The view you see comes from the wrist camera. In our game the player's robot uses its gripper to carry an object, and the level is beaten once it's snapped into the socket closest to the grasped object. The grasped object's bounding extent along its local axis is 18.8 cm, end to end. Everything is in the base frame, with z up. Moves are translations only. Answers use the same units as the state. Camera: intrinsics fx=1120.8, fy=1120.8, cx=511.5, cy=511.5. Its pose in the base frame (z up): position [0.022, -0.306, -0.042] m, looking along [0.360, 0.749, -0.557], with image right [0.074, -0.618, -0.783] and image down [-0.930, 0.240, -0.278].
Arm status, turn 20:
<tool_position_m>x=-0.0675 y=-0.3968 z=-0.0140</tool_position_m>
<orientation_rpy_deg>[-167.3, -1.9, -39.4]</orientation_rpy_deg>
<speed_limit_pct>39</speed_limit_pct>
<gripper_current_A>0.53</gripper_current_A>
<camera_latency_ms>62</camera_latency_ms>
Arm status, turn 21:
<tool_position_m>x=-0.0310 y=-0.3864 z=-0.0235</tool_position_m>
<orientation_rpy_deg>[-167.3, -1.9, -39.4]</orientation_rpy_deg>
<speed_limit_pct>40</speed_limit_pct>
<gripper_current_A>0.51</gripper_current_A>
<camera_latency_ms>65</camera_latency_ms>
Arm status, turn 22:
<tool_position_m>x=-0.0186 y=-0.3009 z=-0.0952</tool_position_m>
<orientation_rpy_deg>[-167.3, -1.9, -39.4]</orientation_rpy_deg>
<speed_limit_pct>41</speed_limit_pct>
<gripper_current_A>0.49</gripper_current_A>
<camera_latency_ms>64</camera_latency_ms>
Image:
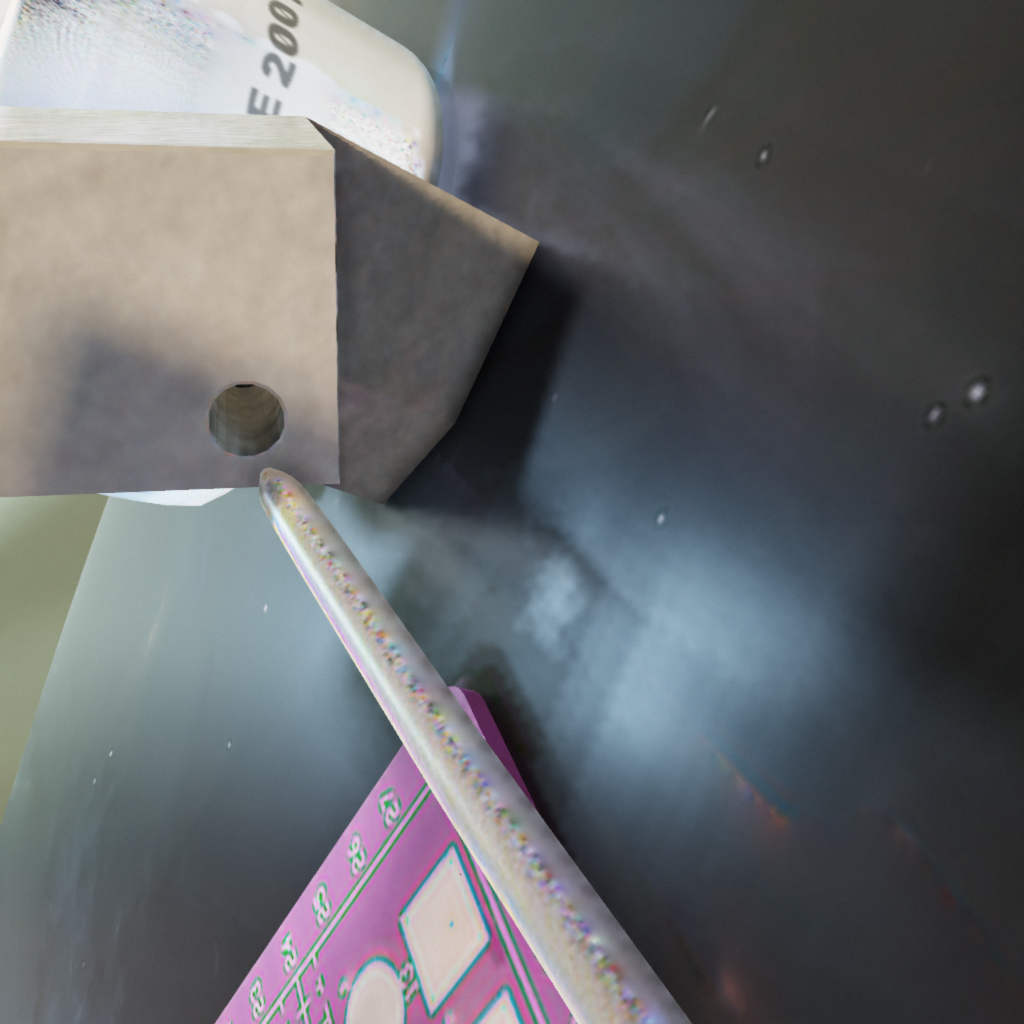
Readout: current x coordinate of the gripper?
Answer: -0.0186 m

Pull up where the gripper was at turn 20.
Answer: x=-0.0675 y=-0.3968 z=-0.0140

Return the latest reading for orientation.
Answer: [-167.3, -1.9, -39.4]
